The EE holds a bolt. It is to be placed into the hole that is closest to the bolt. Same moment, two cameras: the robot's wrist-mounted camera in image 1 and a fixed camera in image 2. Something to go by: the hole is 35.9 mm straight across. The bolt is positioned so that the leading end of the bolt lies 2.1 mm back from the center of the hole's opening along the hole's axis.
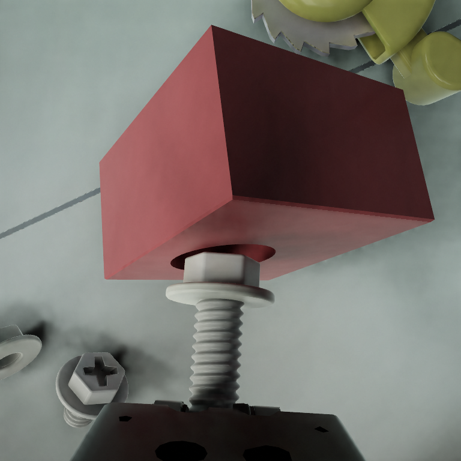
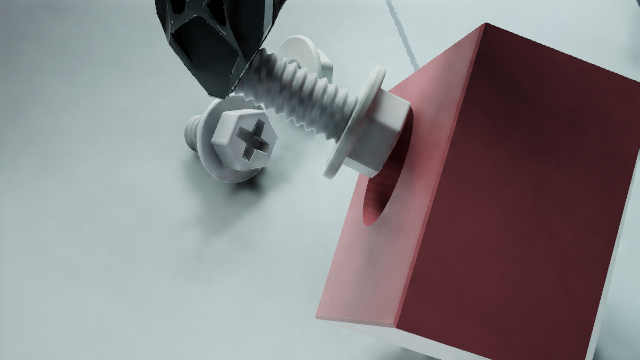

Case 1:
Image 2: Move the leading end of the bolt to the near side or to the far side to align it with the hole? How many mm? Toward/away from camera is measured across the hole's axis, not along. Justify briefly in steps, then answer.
Image 2: leading end at (393, 142), hole at (387, 165)
Image 1: leading end at (222, 258), hole at (223, 258)
Let g be the gap along the axis, d the offset away from image 2's camera, and s the offset downward in image 2
s ≈ -6.7 mm
In image 2 it looks 0.6 mm out along the axis: 0.97 g + 0.23 d = 0.6
In image 1 it looks -0.1 mm across the axis (right is positive): -0.73 d + 0.69 s = -0.1
Solving: g = 2.1 mm, d = -6.2 mm
Answer: 6.2 mm to the far side
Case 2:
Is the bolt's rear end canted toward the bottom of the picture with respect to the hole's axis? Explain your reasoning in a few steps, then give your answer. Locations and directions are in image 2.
Leading end at (393, 142)
30 mm back along its center line: (295, 93)
If it were straight, that would be at (290, 105)
The difference has a component of 12.8 px toward the top of the picture
At about 3.69 px/mm, that's 12.8 / 3.69 = 3.5 mm
Its rear end leans asin(3.5 / 30) = 7° that way, so its leading end points toward the bottom of the picture
Answer: No
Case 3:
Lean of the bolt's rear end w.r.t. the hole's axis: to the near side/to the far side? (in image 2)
Far side
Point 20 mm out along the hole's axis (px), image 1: (230, 317)
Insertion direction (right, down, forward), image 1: [-0.11, -0.95, 0.28]
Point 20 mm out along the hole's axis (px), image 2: (321, 142)
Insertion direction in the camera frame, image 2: [0.93, 0.33, 0.17]
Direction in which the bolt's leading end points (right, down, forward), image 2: [0.90, 0.44, 0.04]
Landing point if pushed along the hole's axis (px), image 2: (400, 145)
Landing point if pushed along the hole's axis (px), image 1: (222, 252)
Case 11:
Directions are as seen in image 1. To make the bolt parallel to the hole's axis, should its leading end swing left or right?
Left
